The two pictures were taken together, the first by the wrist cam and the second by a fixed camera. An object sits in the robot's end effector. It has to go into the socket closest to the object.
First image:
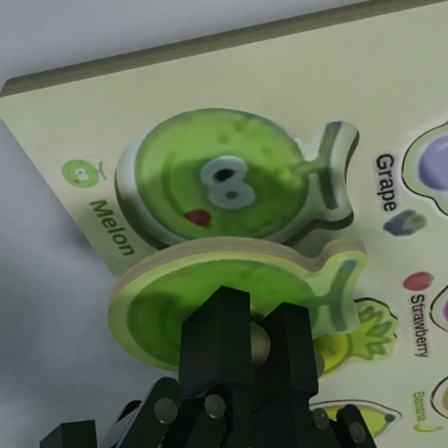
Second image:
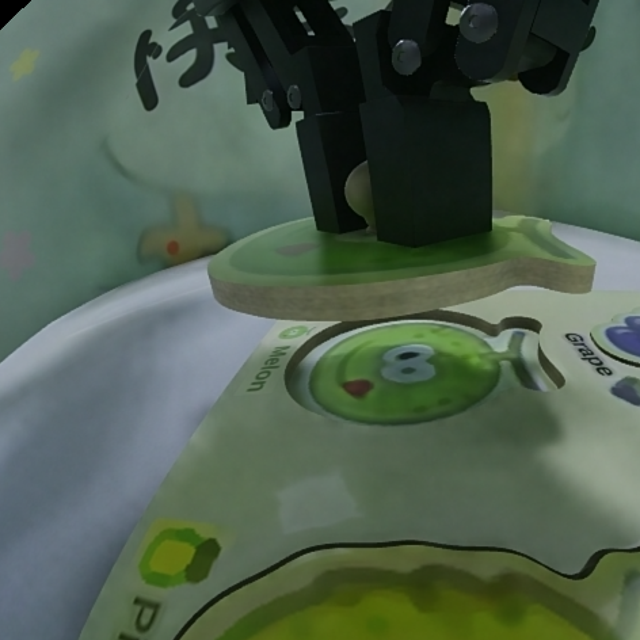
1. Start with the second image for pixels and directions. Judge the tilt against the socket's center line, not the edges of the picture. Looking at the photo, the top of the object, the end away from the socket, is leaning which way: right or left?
right

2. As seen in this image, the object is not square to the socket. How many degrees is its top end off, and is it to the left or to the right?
3 degrees, to the right

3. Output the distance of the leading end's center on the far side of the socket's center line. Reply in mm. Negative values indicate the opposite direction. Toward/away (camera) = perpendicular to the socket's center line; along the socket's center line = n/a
-12

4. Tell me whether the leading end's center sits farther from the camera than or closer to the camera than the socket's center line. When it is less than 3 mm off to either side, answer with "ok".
closer

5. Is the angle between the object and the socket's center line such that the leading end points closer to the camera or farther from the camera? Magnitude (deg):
farther, 5°

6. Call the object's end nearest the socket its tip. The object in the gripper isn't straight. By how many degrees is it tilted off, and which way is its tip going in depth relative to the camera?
5°, tip away from the camera
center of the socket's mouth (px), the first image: [246, 192]
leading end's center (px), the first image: [248, 299]
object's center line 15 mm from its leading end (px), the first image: [253, 357]
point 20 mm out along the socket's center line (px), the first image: [248, 252]
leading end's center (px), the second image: [407, 249]
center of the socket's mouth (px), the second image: [429, 346]
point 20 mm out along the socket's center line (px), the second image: [423, 258]
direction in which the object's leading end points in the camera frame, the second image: [0.07, 0.80, 0.59]
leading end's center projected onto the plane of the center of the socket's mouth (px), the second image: [417, 373]
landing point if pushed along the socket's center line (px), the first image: [247, 225]

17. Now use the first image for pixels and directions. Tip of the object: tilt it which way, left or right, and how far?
4° to the right

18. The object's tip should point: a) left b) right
b
